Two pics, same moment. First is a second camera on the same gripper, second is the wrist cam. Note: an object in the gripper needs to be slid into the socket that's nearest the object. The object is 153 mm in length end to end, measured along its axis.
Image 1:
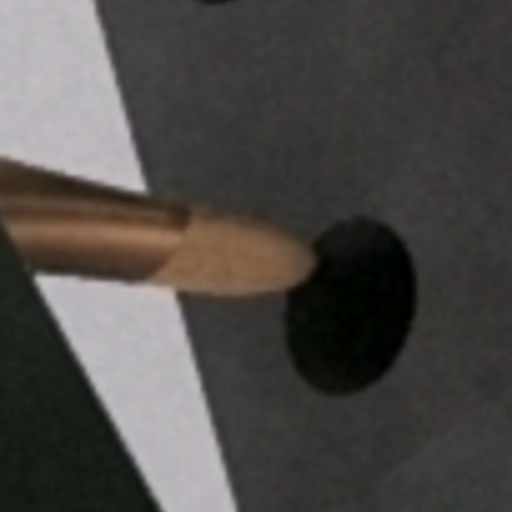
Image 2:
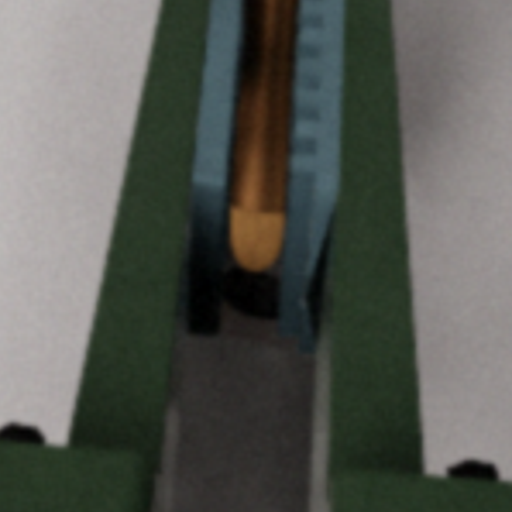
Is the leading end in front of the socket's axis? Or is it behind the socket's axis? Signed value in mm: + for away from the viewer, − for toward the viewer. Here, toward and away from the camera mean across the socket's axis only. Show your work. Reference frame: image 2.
Image 2: leading end at (254, 271), socket at (255, 293)
Image 1: leading end at (310, 270), socket at (349, 306)
Let g be the gap along the axis, d the offset away from image 2's camera, and s the offset to the right in image 2
s ≈ -1.1 mm
In image 2 it looks 2.3 mm out along the axis: 0.8 g + 0.61 d = 2.3
In image 1 it looks -1.5 mm across the axis (down is positive): -0.89 d - 0.46 s = -1.5
Solving: g = 1.2 mm, d = 2.3 mm
So: 2.3
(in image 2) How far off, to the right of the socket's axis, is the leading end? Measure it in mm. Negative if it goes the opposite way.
-1.1
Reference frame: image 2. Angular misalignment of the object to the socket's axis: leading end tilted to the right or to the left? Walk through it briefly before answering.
Leading end at (254, 271)
30 mm back along its center line: (273, 34)
If it were straight, that would be at (330, 62)
The difference has a component of 64.3 px to the left
At about 9.16 px/mm, that's 64.3 / 9.16 = 7.0 mm
Its back end leans asin(7.0 / 30) = 13° that way, so its leading end points to the right
So: right
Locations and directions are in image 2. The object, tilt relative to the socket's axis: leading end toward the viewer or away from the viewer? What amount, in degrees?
toward, 7 deg
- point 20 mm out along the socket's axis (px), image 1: (40, 252)
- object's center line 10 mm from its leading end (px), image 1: (132, 239)
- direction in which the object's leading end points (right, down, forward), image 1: [0.85, 0.18, 0.50]
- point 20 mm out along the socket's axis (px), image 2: (306, 158)
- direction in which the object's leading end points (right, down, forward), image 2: [-0.06, 0.90, 0.44]
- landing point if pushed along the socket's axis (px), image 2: (251, 279)
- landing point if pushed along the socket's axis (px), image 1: (327, 273)
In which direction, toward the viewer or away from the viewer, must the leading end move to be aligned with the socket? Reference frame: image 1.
toward
